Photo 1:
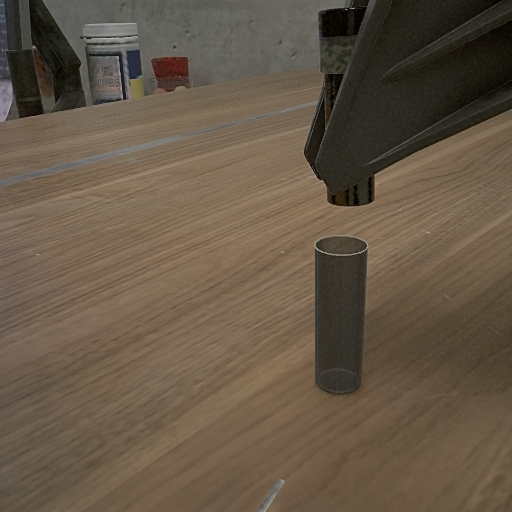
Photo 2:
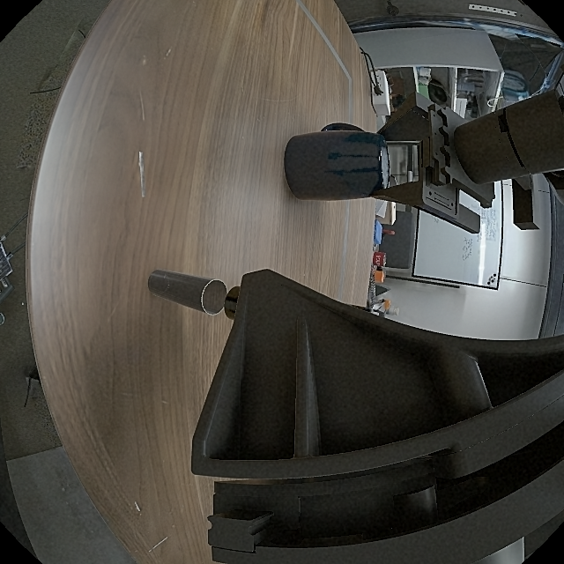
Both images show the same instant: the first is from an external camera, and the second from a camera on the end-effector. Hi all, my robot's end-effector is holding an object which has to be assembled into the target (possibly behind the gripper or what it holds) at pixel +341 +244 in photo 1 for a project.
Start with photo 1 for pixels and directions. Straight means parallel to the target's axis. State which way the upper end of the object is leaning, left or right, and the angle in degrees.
Left, 2.0 degrees
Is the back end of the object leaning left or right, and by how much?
Left, 2.0°
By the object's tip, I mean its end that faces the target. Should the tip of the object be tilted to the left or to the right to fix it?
The tip should be tilted to the left.
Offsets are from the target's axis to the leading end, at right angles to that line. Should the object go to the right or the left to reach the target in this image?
The left
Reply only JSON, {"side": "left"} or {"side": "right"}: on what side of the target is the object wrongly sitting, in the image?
{"side": "right"}
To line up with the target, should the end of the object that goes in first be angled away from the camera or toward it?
away
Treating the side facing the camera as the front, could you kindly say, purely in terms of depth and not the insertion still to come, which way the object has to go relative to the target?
Toward the back
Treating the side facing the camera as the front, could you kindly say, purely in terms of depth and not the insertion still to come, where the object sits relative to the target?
In front of it
